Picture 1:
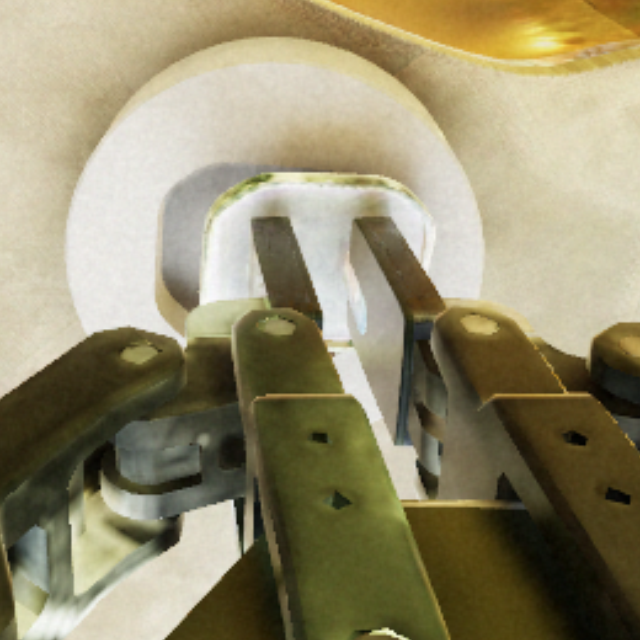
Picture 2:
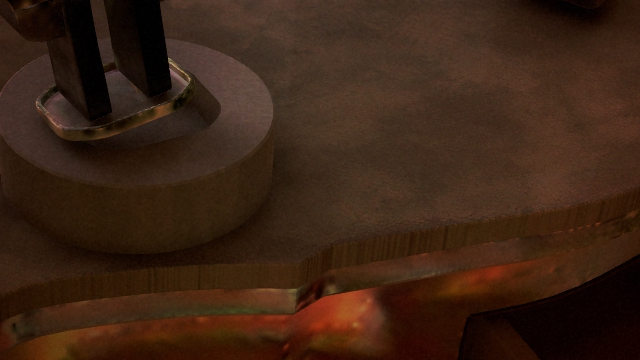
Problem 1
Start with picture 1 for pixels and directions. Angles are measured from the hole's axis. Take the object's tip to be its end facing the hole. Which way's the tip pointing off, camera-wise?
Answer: Toward the camera.
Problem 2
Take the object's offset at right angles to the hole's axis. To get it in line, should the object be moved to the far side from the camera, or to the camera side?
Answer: To the far side from the camera, 3 mm.
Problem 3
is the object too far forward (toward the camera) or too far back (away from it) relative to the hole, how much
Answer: too far forward, 3 mm
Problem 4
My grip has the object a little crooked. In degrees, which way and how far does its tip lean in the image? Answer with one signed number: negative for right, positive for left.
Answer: 7°
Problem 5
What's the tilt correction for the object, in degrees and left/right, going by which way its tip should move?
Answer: 7° right
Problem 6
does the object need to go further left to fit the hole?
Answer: yes
